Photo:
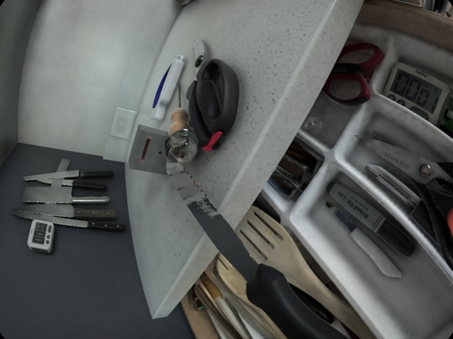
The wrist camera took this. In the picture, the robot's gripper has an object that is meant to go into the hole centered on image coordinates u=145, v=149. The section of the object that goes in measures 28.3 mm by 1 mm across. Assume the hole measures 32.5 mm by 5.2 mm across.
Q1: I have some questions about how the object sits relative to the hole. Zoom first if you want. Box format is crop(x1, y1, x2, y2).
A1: crop(100, 110, 250, 260)
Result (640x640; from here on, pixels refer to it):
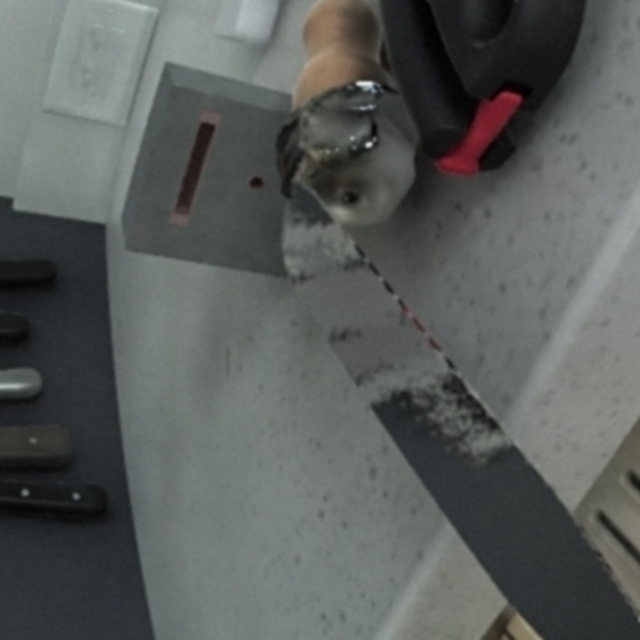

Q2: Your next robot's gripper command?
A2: Tilt the object's back end 4 degrees left and 7 degrees towards the camera, pivoting on its leading end. Twist it 12 degrees clockwise, as seen from its back end. Move the object 19.0 mm left and 3.6 mm away from the camera. Then slide it straight in.

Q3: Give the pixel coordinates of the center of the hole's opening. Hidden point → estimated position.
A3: [194, 169]

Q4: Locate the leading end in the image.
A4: [285, 215]

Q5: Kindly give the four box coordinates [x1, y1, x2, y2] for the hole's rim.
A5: [173, 121, 216, 216]

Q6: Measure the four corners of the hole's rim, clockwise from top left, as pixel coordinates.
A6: [201, 121], [216, 124], [188, 216], [173, 213]

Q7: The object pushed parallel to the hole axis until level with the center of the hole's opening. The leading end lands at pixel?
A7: [243, 135]

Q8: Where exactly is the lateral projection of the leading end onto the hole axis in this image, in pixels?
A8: [224, 257]
